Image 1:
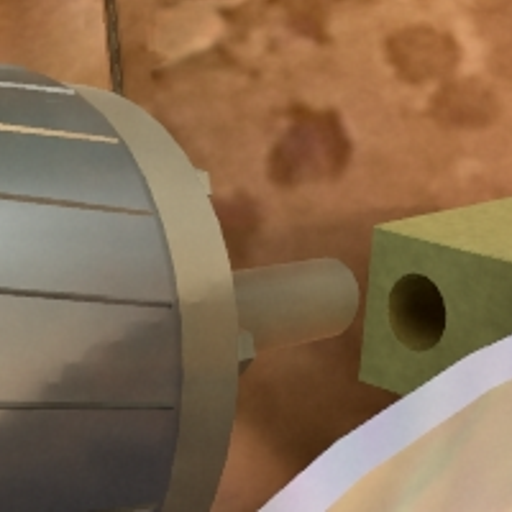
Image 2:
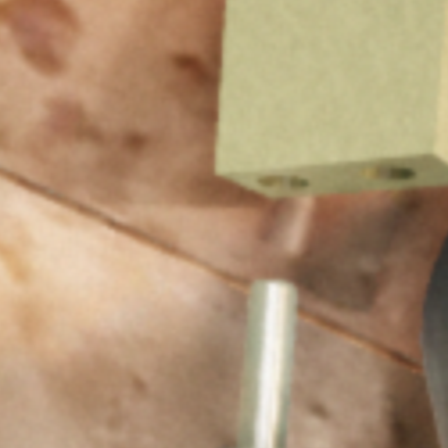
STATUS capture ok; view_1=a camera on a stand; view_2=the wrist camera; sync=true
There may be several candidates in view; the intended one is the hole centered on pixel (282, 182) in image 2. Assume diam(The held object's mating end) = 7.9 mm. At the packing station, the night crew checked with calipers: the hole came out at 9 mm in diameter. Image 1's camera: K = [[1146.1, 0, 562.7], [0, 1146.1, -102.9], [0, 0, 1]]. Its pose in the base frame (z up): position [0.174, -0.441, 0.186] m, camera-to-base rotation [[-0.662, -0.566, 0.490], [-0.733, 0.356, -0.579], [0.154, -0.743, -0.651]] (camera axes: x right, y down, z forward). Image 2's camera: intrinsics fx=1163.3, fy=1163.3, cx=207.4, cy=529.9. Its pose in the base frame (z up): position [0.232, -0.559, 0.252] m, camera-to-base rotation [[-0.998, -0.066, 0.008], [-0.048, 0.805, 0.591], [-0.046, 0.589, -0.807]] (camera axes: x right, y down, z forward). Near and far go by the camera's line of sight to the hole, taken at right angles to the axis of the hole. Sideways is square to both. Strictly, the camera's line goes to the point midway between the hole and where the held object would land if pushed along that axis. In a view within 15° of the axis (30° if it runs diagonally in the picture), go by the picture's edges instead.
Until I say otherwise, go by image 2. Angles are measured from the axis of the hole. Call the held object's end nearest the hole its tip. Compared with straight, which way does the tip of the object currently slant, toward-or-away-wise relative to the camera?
Away from the camera

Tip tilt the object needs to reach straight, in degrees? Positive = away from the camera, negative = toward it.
-4.1°

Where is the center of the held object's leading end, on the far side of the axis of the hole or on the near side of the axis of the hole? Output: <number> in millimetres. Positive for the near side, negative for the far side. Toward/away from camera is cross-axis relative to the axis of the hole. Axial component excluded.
6.9

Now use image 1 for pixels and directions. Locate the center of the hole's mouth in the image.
x=416, y=312

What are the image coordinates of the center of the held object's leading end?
x=334, y=295

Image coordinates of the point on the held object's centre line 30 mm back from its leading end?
x=92, y=341

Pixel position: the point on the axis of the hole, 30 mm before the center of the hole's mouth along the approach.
x=220, y=373

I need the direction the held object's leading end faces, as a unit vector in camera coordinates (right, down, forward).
[0.51, 0.17, 0.85]

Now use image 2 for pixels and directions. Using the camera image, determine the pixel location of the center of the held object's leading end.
x=274, y=284

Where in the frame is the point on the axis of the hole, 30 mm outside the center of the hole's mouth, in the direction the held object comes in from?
x=270, y=359

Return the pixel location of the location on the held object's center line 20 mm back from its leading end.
x=264, y=405

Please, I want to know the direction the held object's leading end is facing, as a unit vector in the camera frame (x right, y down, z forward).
[0.08, -1.00, 0.01]

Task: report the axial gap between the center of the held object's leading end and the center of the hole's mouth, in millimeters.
18.3 mm

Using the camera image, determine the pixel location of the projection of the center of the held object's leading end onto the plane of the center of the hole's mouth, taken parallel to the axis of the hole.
x=282, y=172

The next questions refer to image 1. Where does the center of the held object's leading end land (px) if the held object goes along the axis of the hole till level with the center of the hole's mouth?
x=442, y=266
